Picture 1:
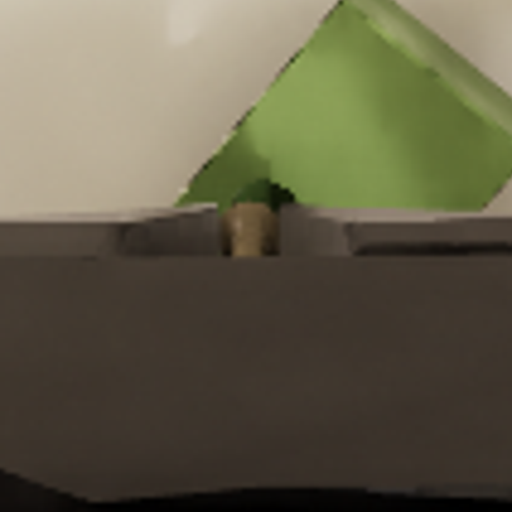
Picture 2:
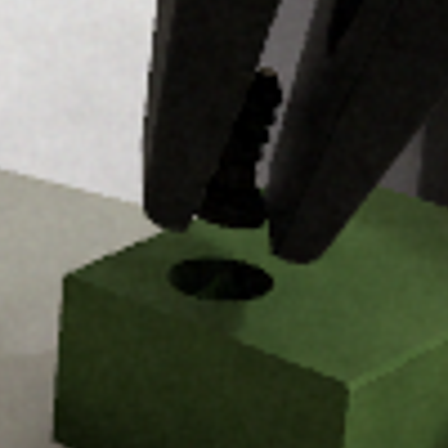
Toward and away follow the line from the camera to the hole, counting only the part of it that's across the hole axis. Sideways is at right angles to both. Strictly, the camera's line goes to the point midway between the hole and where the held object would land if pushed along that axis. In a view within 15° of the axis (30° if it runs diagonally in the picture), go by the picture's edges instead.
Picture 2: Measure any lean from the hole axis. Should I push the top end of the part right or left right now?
Left

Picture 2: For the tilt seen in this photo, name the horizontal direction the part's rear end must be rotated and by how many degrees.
Left, 13°
